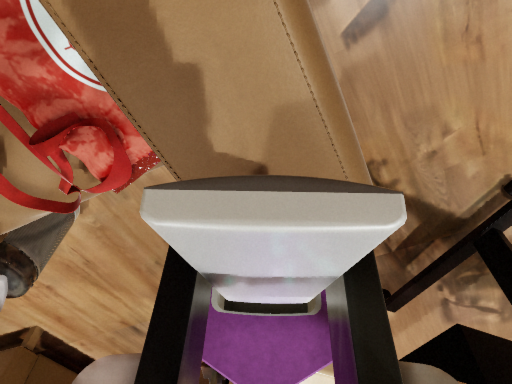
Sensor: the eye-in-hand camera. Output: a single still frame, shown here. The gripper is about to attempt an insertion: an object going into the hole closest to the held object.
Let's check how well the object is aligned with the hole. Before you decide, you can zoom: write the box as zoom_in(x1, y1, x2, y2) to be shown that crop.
zoom_in(160, 70, 450, 360)
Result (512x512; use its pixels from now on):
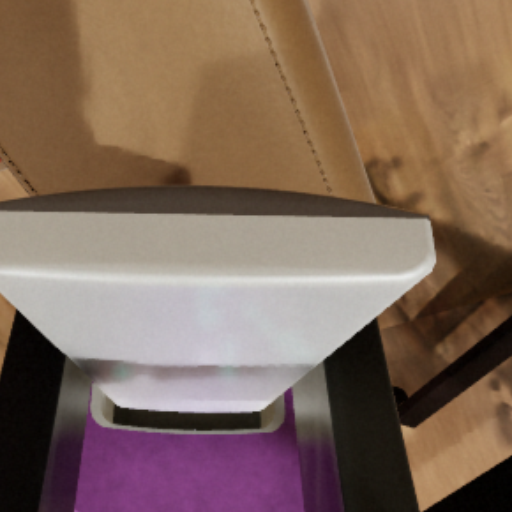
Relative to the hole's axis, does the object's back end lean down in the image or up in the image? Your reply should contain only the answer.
down
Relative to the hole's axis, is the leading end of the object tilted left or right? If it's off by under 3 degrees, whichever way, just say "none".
none
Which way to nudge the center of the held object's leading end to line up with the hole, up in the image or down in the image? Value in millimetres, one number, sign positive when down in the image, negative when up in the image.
0
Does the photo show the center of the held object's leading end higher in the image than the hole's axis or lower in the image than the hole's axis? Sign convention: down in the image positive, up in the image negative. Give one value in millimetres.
0
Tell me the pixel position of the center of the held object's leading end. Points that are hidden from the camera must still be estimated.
[189, 393]
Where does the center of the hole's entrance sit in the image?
[187, 399]
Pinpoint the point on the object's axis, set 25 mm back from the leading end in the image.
[190, 375]
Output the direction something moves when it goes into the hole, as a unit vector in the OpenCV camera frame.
[0.02, 0.44, 0.90]
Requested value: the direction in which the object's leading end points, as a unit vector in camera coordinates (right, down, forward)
[0.03, 0.39, 0.92]
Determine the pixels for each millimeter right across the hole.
4.6
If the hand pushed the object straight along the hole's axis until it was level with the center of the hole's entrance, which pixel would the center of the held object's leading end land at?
[189, 397]
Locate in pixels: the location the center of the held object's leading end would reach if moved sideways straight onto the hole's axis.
[187, 395]
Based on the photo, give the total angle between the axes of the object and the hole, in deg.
3
